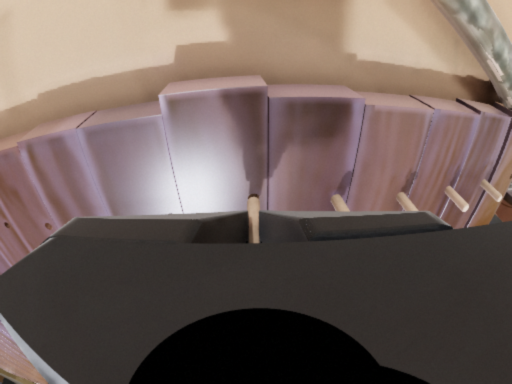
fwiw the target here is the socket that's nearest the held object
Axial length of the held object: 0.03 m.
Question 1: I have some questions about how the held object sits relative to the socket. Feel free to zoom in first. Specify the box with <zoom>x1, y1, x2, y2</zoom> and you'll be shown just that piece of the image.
<zoom>210, 170, 310, 270</zoom>
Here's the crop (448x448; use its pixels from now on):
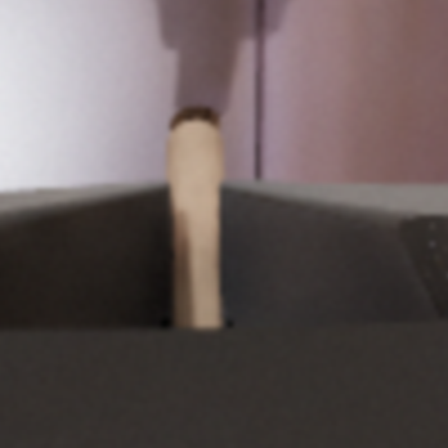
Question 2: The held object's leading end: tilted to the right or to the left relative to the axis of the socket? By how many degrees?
right, 6.2°
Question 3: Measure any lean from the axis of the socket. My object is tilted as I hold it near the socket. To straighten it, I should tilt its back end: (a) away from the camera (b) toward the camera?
b
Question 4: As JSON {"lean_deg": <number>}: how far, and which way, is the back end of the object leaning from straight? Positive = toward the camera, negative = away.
{"lean_deg": -4.8}
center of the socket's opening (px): (195, 127)
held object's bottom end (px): (194, 137)
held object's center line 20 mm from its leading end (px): (196, 295)
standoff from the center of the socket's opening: 2.4 mm
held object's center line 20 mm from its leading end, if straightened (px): (219, 279)
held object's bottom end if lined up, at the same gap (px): (197, 141)
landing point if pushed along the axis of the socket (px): (192, 122)
